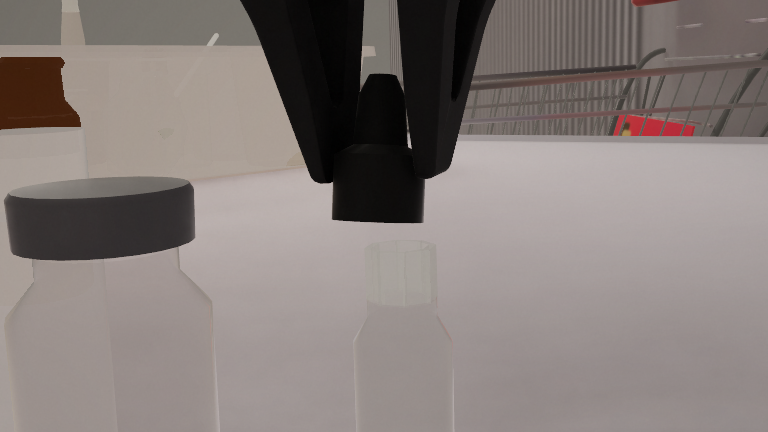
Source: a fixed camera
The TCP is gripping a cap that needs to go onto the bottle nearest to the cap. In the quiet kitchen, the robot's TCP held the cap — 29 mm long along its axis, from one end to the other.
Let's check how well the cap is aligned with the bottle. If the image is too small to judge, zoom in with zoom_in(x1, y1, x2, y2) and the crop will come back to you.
zoom_in(220, 30, 530, 340)
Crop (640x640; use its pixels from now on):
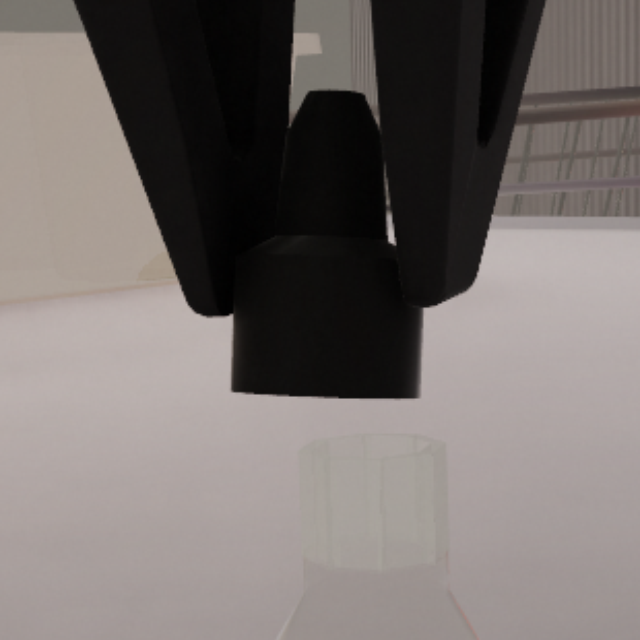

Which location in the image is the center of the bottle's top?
x=371, y=445

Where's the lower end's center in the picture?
x=325, y=395

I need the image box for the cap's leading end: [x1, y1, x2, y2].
[231, 392, 419, 399]

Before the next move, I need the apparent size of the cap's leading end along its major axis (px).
188 px

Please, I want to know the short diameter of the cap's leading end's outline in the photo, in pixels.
5 px

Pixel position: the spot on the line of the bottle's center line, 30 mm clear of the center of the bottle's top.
x=363, y=126

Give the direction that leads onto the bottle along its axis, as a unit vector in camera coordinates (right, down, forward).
[0.03, 0.99, 0.16]

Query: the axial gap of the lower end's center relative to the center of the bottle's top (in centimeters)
0.4 cm

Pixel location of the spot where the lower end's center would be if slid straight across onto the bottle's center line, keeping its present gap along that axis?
x=370, y=401

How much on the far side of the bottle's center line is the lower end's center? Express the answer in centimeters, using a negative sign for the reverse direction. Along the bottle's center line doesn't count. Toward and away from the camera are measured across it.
0.4

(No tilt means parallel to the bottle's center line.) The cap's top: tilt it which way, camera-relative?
Toward the camera.

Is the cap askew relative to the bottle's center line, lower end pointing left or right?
Left

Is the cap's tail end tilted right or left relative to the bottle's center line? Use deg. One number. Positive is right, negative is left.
3
